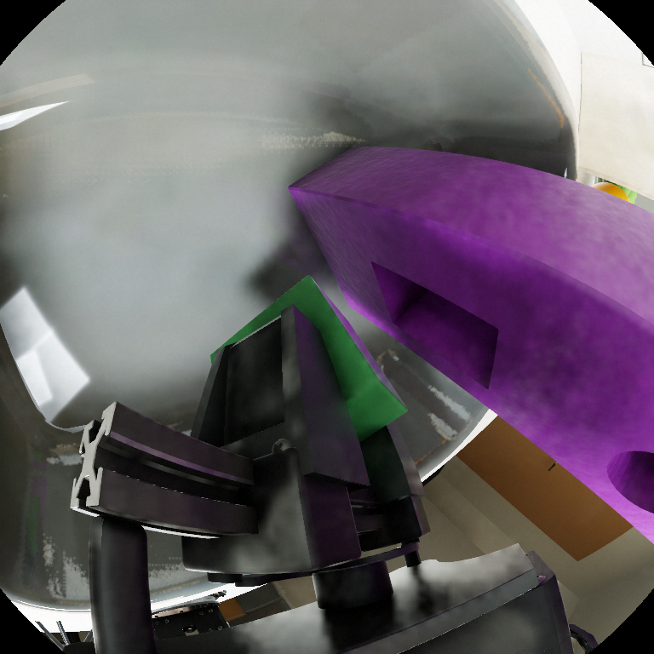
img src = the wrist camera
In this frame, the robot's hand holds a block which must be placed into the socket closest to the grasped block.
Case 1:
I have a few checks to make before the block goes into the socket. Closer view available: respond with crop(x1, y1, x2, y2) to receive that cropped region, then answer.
crop(314, 120, 654, 460)
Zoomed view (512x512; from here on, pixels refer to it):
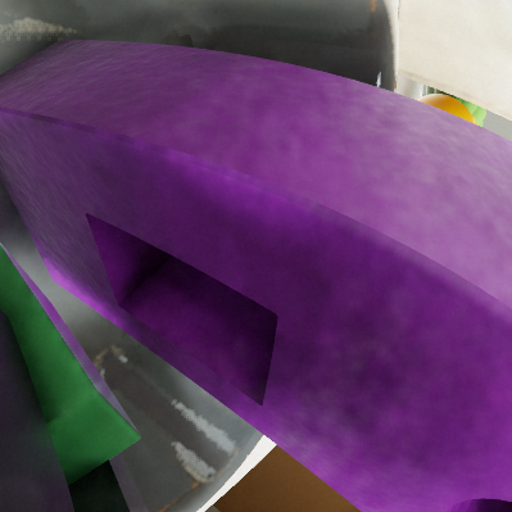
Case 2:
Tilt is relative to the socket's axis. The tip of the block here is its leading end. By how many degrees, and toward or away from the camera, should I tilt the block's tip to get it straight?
14 degrees, away from the camera.
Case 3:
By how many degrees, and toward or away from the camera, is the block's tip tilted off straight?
14 degrees, toward the camera.
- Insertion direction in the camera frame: [0.74, -0.65, 0.15]
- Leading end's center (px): (67, 333)
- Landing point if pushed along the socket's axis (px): (142, 263)
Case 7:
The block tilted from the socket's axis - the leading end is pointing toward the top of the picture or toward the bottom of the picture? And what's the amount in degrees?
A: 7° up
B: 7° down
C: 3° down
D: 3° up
B
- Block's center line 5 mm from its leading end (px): (44, 350)
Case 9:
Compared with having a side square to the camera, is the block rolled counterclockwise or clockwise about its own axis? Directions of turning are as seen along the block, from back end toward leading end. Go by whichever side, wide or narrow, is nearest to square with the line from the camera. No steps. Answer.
Counterclockwise
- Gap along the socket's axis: 19.5 mm
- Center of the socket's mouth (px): (178, 309)
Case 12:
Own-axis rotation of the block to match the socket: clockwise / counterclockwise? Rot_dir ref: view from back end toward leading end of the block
Counterclockwise
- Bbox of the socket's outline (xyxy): [84, 211, 278, 406]
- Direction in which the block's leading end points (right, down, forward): [0.79, -0.60, -0.12]
